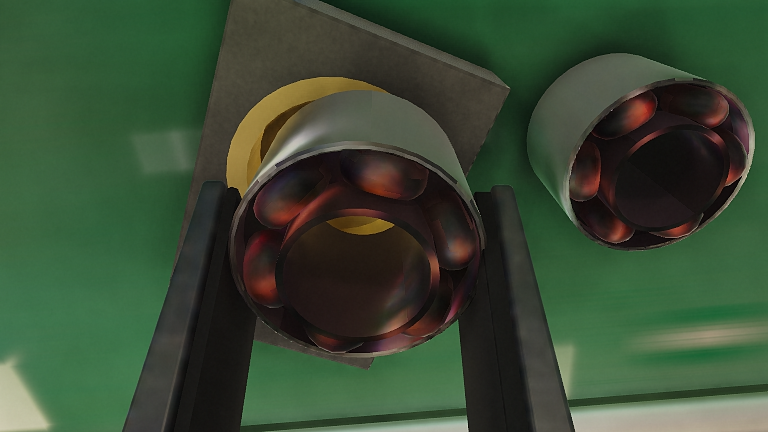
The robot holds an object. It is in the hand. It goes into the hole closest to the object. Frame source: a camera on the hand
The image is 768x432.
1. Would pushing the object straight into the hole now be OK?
No. Shift the object 0.68 cm to the left and 0.73 cm away from the viewer. Then push it straight in.
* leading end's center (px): (362, 186)
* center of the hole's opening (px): (334, 185)
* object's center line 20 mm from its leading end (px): (360, 229)
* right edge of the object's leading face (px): (457, 196)
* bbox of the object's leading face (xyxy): [265, 89, 459, 265]
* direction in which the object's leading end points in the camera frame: [-0.02, -0.48, 0.88]
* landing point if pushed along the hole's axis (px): (363, 163)
